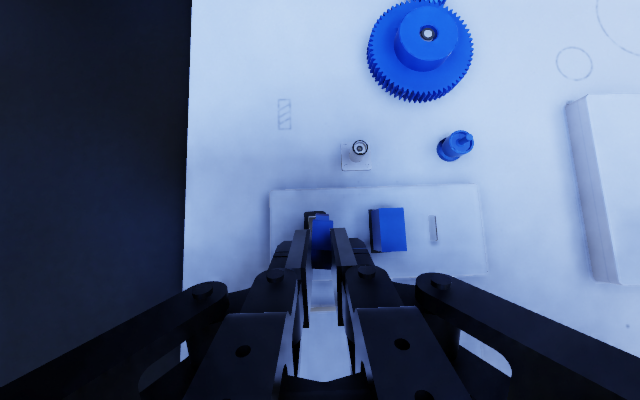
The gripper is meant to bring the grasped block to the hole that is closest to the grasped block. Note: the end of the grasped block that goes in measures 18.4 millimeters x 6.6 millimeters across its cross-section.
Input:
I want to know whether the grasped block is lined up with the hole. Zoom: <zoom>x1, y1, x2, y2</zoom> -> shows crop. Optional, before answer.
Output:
<zoom>260, 180, 360, 280</zoom>
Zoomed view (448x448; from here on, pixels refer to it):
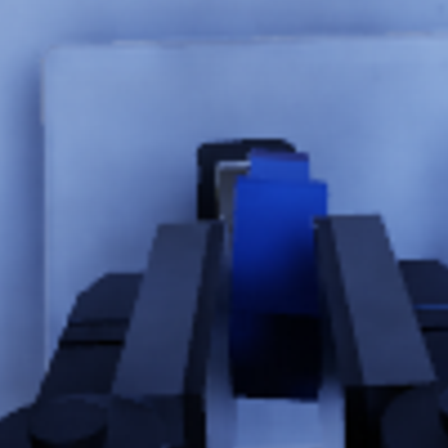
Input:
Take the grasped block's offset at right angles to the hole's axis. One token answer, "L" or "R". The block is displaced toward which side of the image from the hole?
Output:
R
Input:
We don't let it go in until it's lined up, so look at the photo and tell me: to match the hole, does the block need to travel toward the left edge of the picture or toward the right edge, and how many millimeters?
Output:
Toward the left edge, 3 mm
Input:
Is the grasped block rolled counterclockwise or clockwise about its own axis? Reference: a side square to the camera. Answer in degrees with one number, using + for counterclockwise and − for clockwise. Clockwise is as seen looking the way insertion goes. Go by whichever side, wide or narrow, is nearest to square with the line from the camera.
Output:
-5
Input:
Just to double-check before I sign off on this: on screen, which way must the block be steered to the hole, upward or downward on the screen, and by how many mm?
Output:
Downward, 2 mm
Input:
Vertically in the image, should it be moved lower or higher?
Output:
Lower
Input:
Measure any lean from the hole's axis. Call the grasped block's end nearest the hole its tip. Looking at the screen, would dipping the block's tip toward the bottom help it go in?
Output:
Yes
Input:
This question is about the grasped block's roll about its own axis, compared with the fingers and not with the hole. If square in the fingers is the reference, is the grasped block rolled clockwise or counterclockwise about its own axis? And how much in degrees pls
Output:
6 deg clockwise
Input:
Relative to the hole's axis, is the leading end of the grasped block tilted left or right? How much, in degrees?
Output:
0 deg
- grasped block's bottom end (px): (274, 223)
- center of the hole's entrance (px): (249, 240)
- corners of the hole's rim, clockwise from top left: (215, 161), (277, 159), (282, 320), (220, 323)
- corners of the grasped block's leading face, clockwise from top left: (250, 149), (309, 152), (296, 293), (240, 290)
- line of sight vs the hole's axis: 1 deg
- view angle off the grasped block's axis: 29 deg
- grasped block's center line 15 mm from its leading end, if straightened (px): (275, 221)
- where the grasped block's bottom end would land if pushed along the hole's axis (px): (273, 224)
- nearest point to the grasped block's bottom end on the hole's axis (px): (248, 240)
